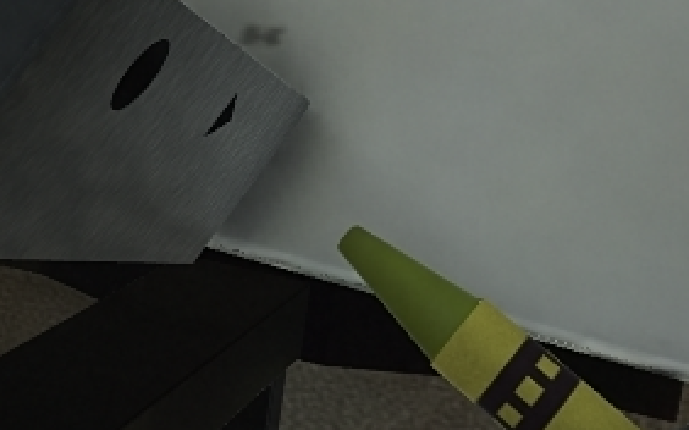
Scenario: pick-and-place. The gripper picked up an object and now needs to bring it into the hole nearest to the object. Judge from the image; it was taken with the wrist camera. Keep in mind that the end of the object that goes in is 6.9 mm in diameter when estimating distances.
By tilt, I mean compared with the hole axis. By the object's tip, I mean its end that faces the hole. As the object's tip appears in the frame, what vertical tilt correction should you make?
Tip tilted down
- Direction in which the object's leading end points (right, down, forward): [-0.76, -0.61, 0.20]
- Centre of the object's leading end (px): [346, 235]
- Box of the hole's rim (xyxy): [110, 39, 169, 110]
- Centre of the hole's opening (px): [140, 74]
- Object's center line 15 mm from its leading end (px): [469, 341]
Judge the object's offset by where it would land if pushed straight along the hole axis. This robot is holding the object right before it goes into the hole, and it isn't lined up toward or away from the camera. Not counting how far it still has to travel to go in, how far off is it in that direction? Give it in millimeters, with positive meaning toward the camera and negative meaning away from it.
-9.3 mm
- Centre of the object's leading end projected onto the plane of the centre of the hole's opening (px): [162, 95]
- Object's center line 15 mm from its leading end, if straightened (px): [475, 333]
